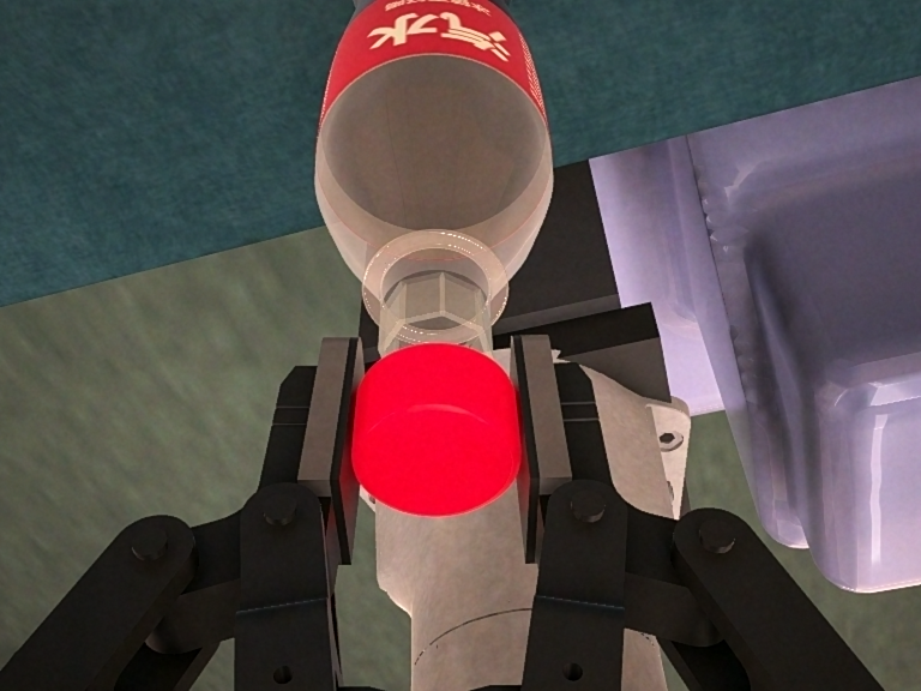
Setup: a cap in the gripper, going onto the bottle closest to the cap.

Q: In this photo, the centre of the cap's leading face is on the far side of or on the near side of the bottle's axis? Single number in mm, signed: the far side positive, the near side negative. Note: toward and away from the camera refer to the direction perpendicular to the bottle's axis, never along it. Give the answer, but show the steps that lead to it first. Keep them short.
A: Leading end at (436, 398), bottle at (436, 354)
Gap along the axis ≈ 22.4 mm
Pushed straight on, it lands at (436, 320)
Its miss has a component of 34.4 px to the near side
Scale that way ≈ 3.69 px/mm
Offset = 34.4 / 3.69 = 9.3 mm
Answer: -9.3
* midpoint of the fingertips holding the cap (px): (437, 394)
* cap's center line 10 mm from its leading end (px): (436, 438)
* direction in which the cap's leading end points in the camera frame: [-0.02, -0.66, 0.75]
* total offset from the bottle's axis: 9.3 mm
